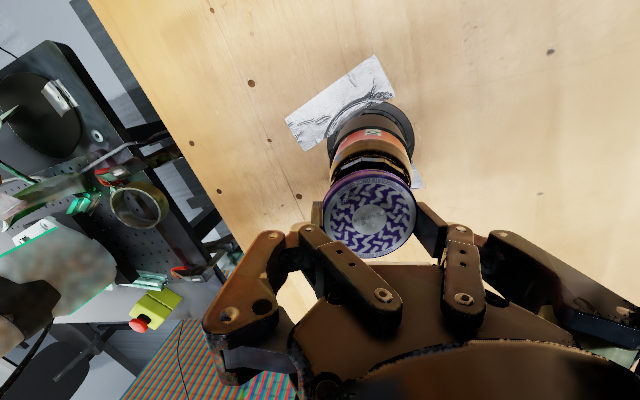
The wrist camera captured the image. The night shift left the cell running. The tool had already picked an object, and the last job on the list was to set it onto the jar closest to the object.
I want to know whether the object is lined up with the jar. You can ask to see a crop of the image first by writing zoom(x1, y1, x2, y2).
zoom(290, 100, 460, 270)
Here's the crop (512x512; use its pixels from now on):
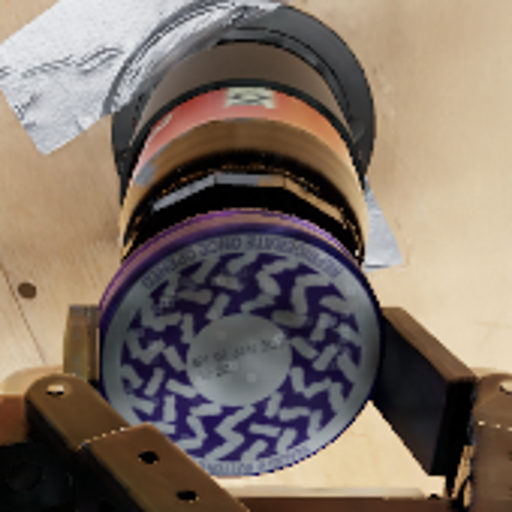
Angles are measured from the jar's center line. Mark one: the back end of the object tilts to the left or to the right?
right
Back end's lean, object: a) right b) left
a
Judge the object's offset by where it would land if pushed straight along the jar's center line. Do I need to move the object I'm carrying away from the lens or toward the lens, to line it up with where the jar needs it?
I need to move it toward the lens.
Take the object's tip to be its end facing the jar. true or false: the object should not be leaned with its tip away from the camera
true
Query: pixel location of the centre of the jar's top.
[237, 297]
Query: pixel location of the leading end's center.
[232, 344]
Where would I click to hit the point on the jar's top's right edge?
[366, 300]
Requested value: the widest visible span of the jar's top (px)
247 px
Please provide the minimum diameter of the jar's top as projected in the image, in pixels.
210 px
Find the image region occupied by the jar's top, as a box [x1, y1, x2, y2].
[120, 183, 366, 394]
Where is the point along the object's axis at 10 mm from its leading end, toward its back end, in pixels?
[240, 365]
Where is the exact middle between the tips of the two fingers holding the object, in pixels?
[225, 328]
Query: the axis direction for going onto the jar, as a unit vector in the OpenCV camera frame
[0.19, -0.49, 0.85]
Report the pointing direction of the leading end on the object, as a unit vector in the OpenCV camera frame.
[0.01, -0.42, 0.91]
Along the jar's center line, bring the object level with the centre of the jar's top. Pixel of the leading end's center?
[233, 316]
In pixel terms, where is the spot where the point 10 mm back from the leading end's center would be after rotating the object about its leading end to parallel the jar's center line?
[231, 368]
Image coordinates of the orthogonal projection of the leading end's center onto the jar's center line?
[237, 324]
